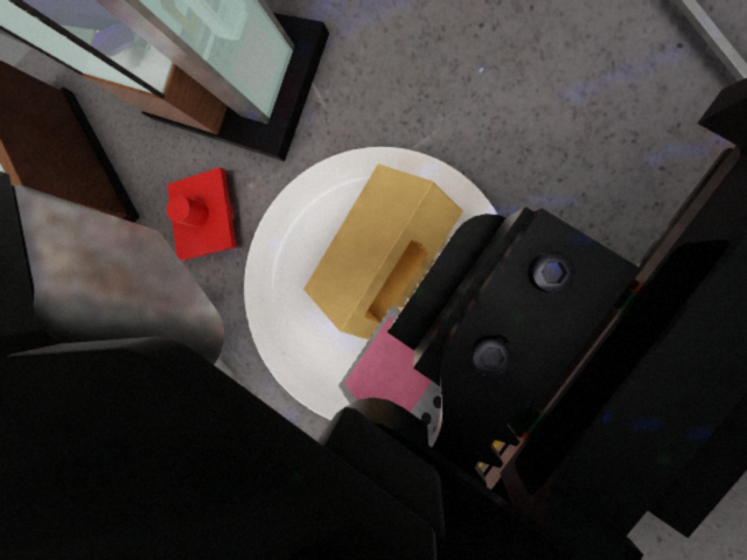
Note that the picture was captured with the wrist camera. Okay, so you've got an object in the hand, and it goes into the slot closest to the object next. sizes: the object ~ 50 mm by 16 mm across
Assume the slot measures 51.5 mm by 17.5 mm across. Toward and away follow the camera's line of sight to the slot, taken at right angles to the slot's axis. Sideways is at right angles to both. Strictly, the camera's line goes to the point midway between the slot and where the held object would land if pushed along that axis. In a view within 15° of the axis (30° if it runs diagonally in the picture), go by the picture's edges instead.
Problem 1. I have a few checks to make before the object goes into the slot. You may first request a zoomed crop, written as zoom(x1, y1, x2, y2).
zoom(200, 100, 520, 420)
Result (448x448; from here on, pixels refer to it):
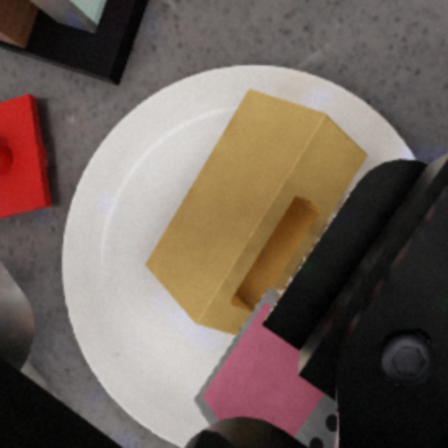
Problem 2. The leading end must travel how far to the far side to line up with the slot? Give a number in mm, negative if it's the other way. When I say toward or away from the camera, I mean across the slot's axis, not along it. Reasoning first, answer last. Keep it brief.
Leading end at (242, 347), slot at (275, 256)
Gap along the axis ≈ 21.9 mm
Pushed straight in, it lands at (212, 315)
Its miss has a component of 8.5 px to the near side
Scale that way ≈ 1.73 px/mm
Offset = 8.5 / 1.73 = 4.9 mm
Final answer: +4.9
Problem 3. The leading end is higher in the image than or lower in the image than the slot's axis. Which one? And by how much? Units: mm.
lower, 34.4 mm
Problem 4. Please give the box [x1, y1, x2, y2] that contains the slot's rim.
[228, 192, 321, 313]
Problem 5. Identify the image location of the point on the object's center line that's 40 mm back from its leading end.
(313, 427)
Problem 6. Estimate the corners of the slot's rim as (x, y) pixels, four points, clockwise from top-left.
(297, 192), (321, 209), (256, 313), (228, 303)
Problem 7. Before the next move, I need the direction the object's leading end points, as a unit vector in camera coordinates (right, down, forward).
[-0.53, -0.45, 0.72]
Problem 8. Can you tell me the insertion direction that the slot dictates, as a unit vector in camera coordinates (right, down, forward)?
[-0.54, -0.43, 0.72]
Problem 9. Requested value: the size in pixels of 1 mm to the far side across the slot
1.7
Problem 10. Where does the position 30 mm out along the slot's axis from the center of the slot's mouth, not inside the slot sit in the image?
(325, 292)
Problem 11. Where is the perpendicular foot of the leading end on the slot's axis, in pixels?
(310, 281)
